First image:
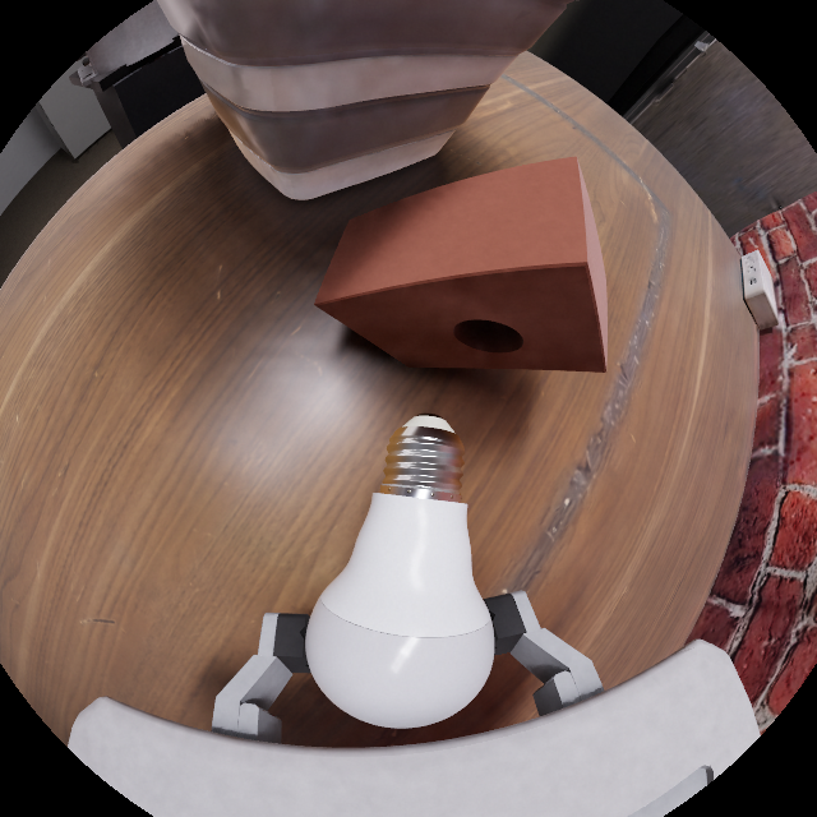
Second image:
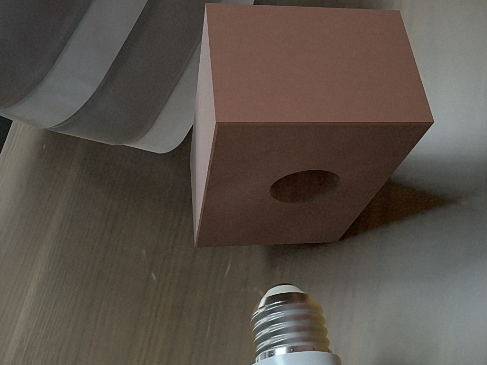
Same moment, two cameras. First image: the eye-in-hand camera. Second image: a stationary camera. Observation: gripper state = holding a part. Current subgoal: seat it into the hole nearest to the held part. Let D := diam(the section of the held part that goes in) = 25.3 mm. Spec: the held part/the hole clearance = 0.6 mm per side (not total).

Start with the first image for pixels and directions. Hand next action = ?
Swing the part's rear end 6.5° to the left and 5.0° further from the camera, pivoting on its leading end. Shift the part 14 mm to the right and 4 mm further from the camera. Then slide it straight in.
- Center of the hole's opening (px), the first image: [488, 337]
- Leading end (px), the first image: [430, 414]
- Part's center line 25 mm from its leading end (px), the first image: [421, 490]
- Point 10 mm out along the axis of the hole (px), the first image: [483, 362]
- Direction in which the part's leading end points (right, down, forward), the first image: [0.13, -0.95, 0.28]
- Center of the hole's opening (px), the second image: [305, 187]
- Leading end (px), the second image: [282, 286]
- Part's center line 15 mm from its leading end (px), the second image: [288, 328]
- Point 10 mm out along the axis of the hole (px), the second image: [309, 212]
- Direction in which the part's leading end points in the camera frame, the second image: [-0.10, -0.81, 0.58]
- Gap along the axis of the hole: 34 mm
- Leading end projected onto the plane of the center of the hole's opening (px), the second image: [270, 200]
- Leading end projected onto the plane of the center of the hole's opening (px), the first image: [450, 324]

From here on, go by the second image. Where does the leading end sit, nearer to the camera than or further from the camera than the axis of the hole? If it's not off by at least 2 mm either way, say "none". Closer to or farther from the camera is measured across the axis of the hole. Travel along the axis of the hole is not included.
Further
